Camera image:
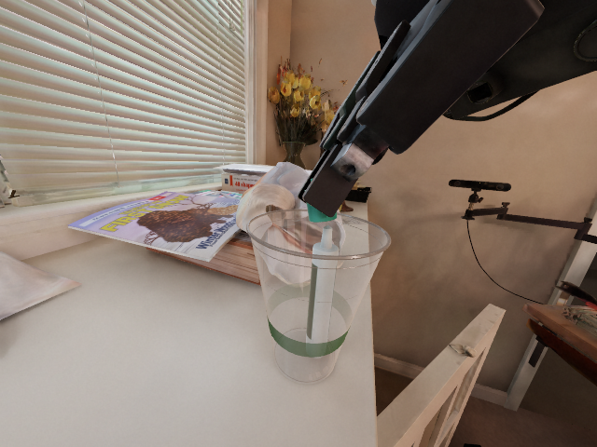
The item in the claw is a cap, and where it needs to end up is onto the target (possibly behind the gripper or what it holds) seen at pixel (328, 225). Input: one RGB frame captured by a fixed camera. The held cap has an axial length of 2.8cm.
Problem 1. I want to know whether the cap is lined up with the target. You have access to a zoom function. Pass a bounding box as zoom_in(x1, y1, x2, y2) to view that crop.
zoom_in(270, 180, 370, 280)
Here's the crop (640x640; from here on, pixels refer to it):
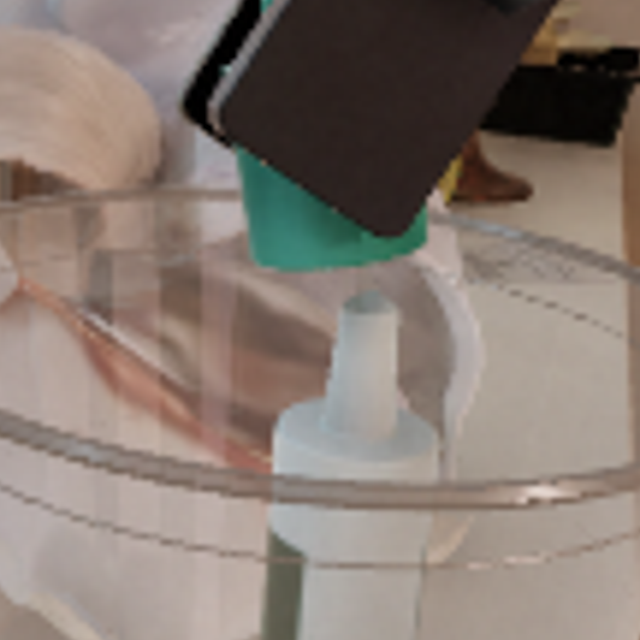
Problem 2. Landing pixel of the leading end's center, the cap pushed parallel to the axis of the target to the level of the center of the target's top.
(335,296)
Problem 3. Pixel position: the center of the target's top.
(371,294)
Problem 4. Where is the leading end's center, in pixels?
(339,255)
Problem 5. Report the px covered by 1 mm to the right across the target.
9.4
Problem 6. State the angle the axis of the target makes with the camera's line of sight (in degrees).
73
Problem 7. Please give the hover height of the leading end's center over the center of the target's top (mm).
5
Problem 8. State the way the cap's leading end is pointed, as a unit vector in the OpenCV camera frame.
[0.13, 0.98, 0.17]
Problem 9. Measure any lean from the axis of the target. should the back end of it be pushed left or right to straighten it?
right
